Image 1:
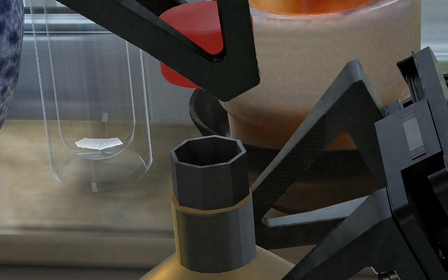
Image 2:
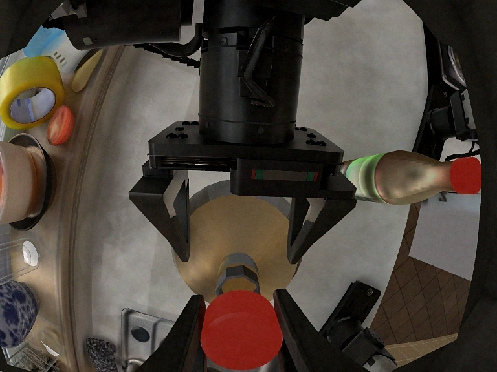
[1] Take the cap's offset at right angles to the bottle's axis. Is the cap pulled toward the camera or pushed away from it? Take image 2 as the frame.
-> pulled
